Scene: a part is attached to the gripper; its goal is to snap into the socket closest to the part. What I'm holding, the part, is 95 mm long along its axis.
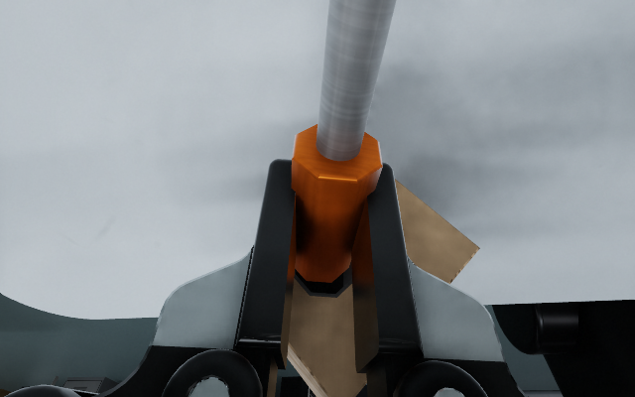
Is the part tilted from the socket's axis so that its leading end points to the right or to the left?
Right
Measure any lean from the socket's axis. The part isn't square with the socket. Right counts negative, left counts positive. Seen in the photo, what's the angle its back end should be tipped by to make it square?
-2°
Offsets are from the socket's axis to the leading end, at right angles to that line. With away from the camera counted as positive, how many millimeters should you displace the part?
2.0 mm
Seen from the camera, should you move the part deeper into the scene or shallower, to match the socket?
Deeper
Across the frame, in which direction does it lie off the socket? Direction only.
left
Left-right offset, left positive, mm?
2.0 mm
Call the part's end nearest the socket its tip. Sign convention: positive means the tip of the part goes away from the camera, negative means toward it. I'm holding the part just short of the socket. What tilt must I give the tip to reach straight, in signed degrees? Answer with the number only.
6
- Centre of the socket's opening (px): (324, 264)
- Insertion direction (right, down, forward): [-0.09, 0.55, 0.83]
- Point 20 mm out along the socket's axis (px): (332, 236)
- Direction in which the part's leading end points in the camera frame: [-0.08, 0.64, 0.76]
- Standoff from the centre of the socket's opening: 9.9 mm
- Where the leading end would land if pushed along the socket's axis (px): (316, 269)
